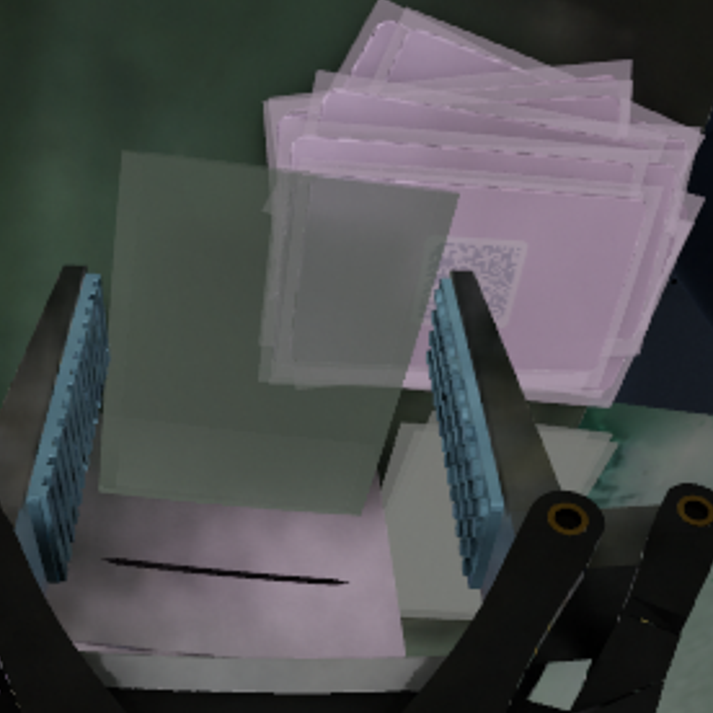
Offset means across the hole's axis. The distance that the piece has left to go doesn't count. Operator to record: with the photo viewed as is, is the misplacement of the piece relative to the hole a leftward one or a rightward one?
Leftward
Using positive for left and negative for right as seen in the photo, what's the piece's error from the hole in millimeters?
+2 mm
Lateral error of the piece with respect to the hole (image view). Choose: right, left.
Left
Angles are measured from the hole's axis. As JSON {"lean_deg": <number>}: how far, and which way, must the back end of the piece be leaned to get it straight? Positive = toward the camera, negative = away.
{"lean_deg": -2.5}
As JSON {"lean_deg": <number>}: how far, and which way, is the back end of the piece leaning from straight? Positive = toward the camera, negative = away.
{"lean_deg": 2.5}
